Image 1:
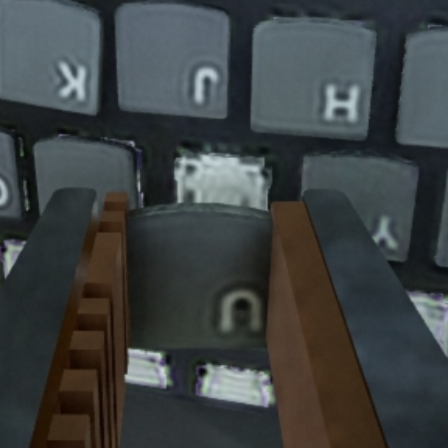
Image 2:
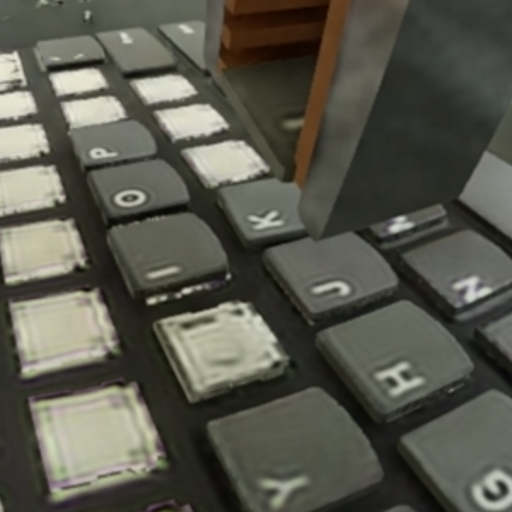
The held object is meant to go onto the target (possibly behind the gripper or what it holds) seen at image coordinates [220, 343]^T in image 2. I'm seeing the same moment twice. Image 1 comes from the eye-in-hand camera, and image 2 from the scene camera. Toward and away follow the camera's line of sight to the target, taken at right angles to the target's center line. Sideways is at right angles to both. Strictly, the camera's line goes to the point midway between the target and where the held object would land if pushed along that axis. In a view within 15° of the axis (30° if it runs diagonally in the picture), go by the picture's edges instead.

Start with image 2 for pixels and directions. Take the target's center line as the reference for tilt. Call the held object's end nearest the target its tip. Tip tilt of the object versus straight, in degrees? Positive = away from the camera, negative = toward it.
+13°

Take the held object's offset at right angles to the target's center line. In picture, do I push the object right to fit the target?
No

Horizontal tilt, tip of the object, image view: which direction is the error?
Left
